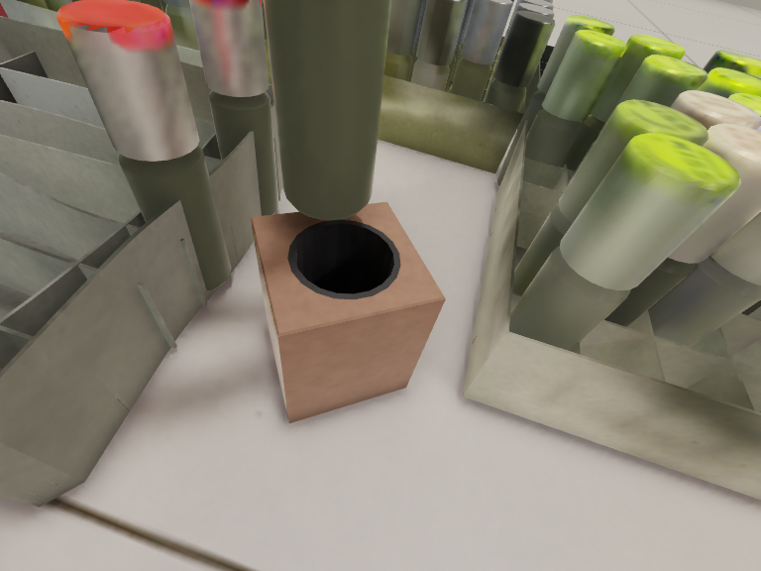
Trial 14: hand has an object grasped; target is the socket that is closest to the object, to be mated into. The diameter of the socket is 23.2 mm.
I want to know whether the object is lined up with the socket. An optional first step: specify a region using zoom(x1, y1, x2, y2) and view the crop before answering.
zoom(170, 0, 600, 430)
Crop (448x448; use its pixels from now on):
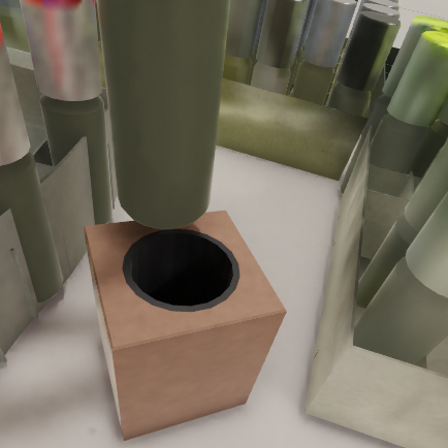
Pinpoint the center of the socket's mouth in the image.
(182, 266)
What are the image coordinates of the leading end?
(164, 204)
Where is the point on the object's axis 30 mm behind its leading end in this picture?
(164, 51)
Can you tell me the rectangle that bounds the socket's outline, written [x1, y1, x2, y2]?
[130, 233, 232, 305]
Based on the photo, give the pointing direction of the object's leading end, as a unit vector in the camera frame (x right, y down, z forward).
[-0.10, 0.66, 0.74]
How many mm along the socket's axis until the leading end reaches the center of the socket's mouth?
9.2 mm
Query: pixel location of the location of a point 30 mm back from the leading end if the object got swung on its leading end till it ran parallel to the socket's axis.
(171, 52)
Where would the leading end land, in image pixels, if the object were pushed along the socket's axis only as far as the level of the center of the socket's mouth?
(163, 236)
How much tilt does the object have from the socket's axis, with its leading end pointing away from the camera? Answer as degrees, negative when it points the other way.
-0.9
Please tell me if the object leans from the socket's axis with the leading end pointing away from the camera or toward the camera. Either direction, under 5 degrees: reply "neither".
neither
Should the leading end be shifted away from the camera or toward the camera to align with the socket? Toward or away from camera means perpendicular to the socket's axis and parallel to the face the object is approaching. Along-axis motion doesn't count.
Toward
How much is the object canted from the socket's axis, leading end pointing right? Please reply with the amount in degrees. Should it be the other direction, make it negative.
2.1
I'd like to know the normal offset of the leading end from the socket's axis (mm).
10.9 mm
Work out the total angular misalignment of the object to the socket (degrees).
2.3 degrees
